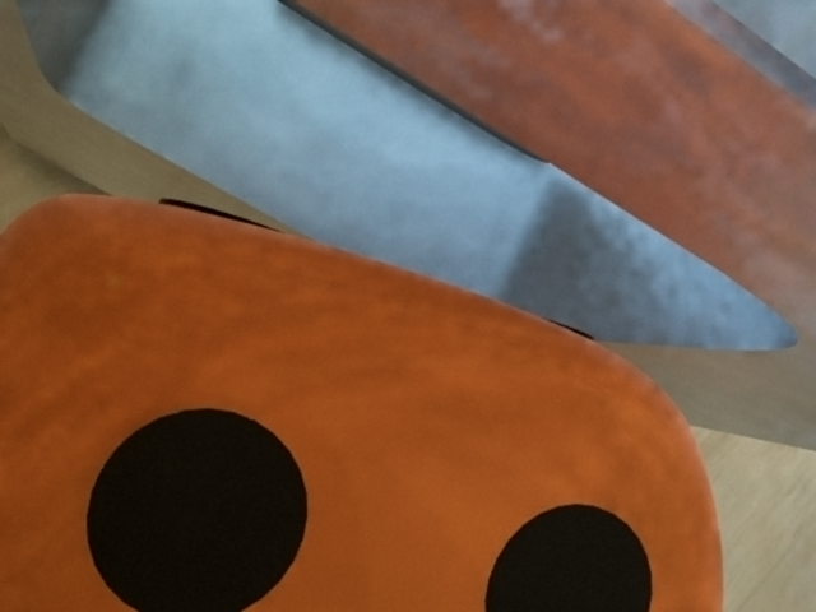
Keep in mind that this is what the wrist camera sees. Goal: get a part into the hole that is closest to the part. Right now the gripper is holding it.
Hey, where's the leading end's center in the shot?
[356, 276]
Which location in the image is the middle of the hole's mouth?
[346, 191]
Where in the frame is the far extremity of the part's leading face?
[341, 289]
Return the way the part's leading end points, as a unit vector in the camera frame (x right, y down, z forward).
[0.28, -0.96, 0.07]
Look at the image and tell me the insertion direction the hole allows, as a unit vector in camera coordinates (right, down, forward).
[0.43, -0.89, 0.15]
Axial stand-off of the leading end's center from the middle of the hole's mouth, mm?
8.1 mm
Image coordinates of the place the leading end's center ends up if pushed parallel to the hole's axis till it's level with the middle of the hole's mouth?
[384, 221]
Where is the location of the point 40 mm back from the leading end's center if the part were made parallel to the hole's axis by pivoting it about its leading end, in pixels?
[212, 565]
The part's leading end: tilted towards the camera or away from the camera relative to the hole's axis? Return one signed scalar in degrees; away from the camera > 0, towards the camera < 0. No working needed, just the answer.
-4
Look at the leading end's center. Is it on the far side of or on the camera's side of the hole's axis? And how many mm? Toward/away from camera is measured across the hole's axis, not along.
Far side, 5.2 mm
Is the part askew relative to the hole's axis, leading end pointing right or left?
Left
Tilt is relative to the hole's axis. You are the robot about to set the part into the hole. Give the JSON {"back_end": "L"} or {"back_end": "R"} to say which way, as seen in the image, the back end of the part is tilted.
{"back_end": "R"}
